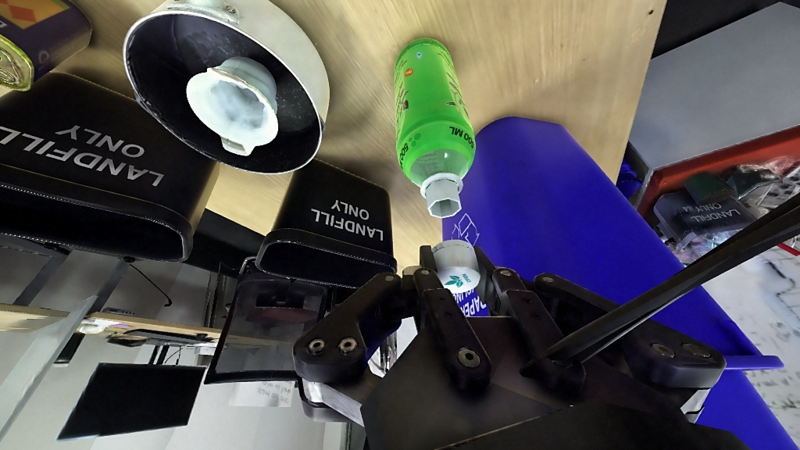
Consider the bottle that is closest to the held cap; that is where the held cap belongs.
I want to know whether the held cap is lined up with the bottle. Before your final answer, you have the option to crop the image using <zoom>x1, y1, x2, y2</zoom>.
<zoom>390, 140, 550, 300</zoom>
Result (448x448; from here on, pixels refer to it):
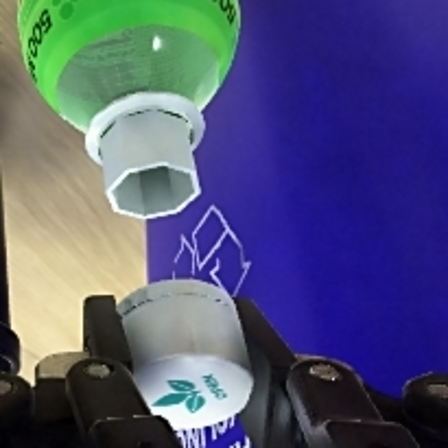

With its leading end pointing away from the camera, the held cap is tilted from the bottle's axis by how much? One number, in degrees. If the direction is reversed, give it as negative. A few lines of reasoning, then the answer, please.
If it were straight, the held cap would be seen about 65° from end-on
It's seen about 52° from end-on
Its back end leans 65 - 52 = 13° towards the camera, so its leading end points away from the camera
Answer: 13

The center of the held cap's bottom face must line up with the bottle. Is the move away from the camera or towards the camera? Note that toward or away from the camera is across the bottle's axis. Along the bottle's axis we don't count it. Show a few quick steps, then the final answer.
Leading end at (171, 320), bottle at (153, 192)
Gap along the axis ≈ 33.4 mm
Pushed straight on, it lands at (154, 205)
Its miss has a component of 13.0 px away from the camera
Scale that way ≈ 2.22 px/mm
Offset = 13.0 / 2.22 = 5.9 mm
Answer: Towards
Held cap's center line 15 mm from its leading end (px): (181, 373)
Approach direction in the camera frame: [-0.03, -0.84, 0.54]
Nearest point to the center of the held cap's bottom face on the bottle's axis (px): (171, 309)
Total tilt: 13°
